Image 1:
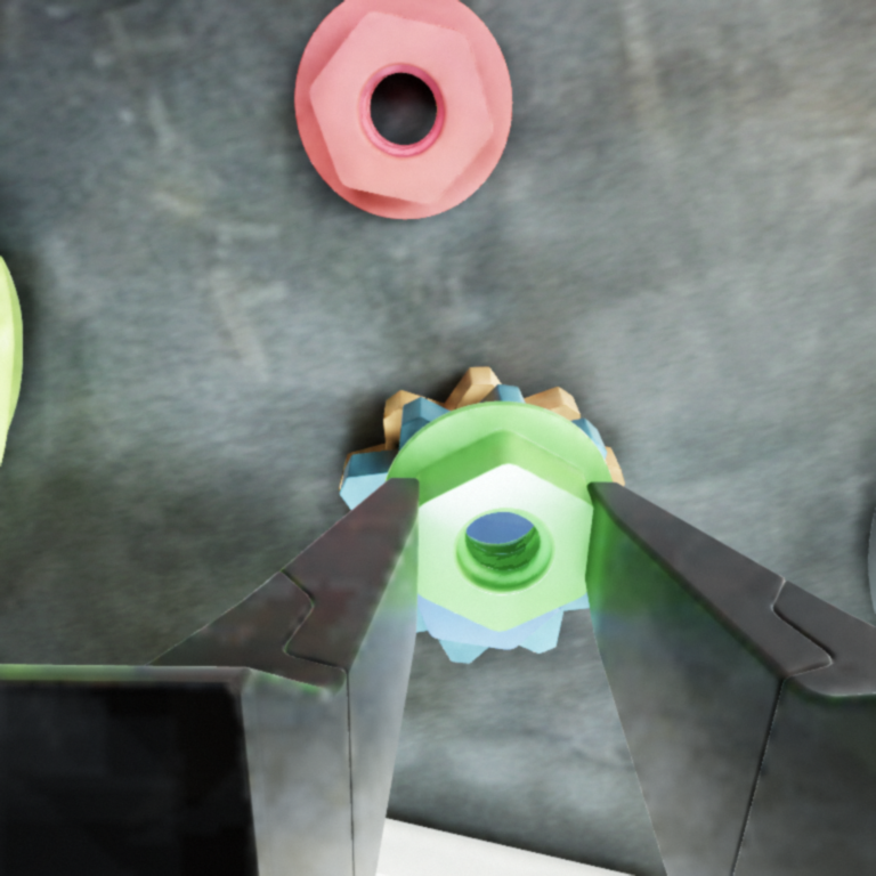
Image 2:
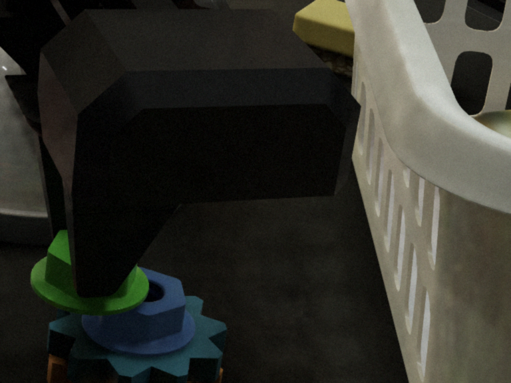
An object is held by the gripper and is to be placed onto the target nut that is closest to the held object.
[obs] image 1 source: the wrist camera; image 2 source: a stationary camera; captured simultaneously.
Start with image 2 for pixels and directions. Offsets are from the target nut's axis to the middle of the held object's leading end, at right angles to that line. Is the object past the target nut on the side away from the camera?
No

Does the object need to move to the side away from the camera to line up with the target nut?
Yes

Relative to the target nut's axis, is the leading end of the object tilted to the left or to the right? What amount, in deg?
0°

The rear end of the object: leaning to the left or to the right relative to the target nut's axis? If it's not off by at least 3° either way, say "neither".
neither

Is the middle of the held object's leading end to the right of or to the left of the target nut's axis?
left

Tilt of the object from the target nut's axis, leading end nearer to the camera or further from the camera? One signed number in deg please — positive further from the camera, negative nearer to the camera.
0
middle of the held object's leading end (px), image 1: [497, 505]
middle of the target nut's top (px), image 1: [488, 586]
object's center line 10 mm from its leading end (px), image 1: [502, 543]
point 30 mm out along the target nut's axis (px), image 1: [504, 729]
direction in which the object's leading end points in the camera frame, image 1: [-0.01, -0.43, 0.90]
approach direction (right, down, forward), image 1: [-0.01, -0.43, 0.90]
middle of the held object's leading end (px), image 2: [89, 284]
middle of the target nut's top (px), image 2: [143, 289]
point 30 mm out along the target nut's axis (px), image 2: [155, 200]
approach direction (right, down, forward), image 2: [-0.15, 0.88, 0.45]
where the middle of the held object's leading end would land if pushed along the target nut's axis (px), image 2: [88, 292]
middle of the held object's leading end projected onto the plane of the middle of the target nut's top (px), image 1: [495, 496]
